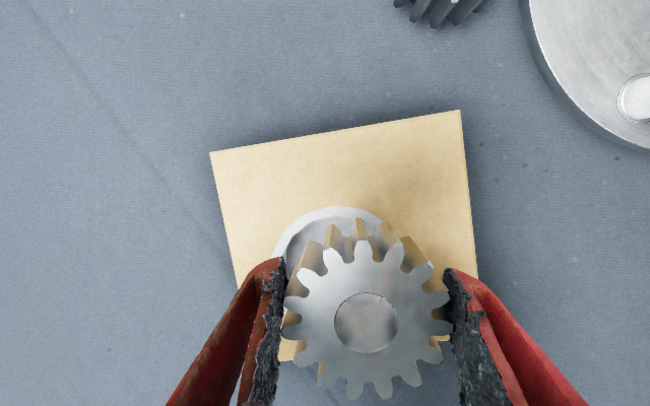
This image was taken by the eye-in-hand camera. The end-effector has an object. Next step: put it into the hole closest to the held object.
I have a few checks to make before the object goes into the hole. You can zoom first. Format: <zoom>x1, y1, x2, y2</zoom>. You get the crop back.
<zoom>220, 90, 510, 380</zoom>
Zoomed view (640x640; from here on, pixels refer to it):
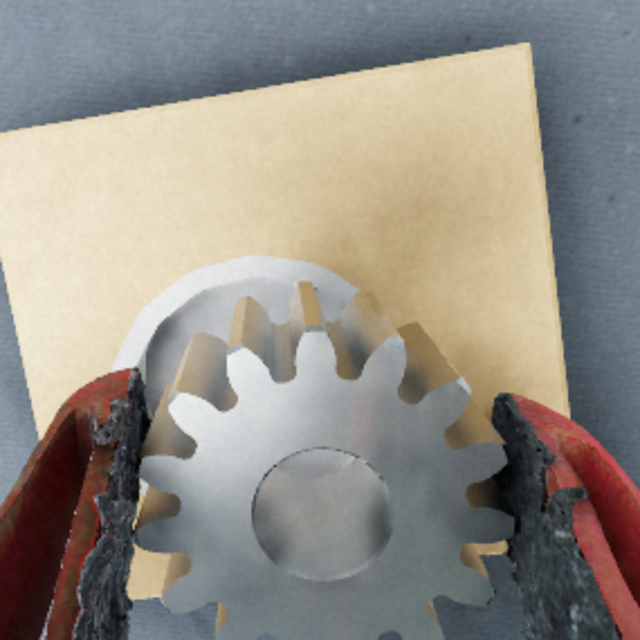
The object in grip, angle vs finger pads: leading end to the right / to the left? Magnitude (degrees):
0.1° right
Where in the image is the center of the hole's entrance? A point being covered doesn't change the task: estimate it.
x=262, y=408
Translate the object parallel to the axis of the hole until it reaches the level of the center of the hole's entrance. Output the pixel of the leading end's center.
x=304, y=385
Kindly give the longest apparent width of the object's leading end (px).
300
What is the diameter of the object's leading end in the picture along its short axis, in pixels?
282
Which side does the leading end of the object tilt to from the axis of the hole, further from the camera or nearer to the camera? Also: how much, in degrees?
0.0°
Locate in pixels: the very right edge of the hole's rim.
x=397, y=401
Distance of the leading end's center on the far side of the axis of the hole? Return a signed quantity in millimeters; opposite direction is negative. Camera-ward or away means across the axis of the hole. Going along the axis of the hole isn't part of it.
-3.5
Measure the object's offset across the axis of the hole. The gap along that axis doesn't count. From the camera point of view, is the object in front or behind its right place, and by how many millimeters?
In front, 3.5 mm
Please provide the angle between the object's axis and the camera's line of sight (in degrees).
21.9
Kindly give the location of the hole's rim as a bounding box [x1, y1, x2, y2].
[131, 277, 395, 530]
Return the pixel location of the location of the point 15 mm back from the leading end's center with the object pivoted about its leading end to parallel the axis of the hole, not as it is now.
x=317, y=474
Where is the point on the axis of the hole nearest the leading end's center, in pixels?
x=261, y=453
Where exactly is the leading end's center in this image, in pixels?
x=310, y=428
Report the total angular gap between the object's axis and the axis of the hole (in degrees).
0.1
